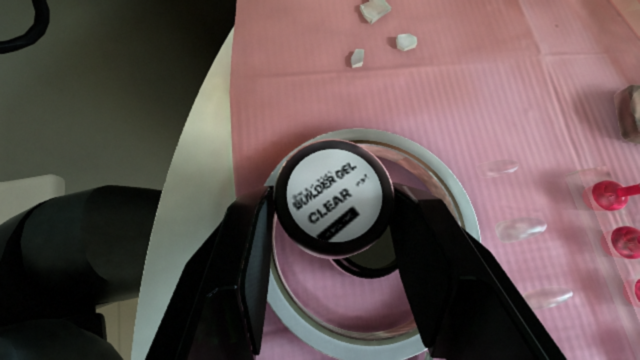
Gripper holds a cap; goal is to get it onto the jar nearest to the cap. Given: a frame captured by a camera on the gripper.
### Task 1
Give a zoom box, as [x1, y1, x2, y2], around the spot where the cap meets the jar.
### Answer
[140, 0, 470, 330]
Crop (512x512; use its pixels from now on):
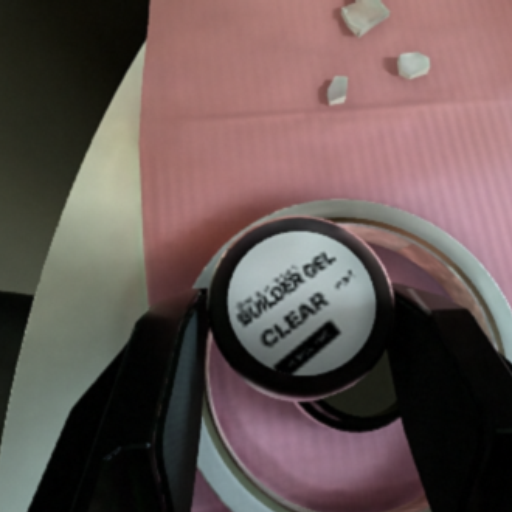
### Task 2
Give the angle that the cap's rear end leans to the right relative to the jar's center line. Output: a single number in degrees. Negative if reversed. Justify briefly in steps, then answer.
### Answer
Leading end at x=297, y=317
10 mm back along its center line: x=300, y=307
If it were straight, that would be at x=301, y=307
The difference has a component of 0.4 px to the left
At about 4.87 px/mm, that's 0.4 / 4.87 = 0.1 mm
Its rear end leans asin(0.1 / 10) = 1° that way, so its leading end points to the right
So: -1
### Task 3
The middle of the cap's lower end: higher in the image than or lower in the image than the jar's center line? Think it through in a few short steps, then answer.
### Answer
Leading end at x=297, y=317, jar at x=363, y=351
Gap along the axis ≈ 4.4 mm
Pushed straight on, it lands at x=295, y=321
Its miss has a component of 29.4 px toward the top of the picture
Scale that way ≈ 4.26 px/mm
Offset = 29.4 / 4.26 = 6.9 mm
So: higher
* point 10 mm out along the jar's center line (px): x=373, y=344
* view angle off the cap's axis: 13 deg
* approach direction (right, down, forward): [-0.04, 0.28, 0.96]
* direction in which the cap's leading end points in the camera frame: [-0.03, 0.29, 0.96]
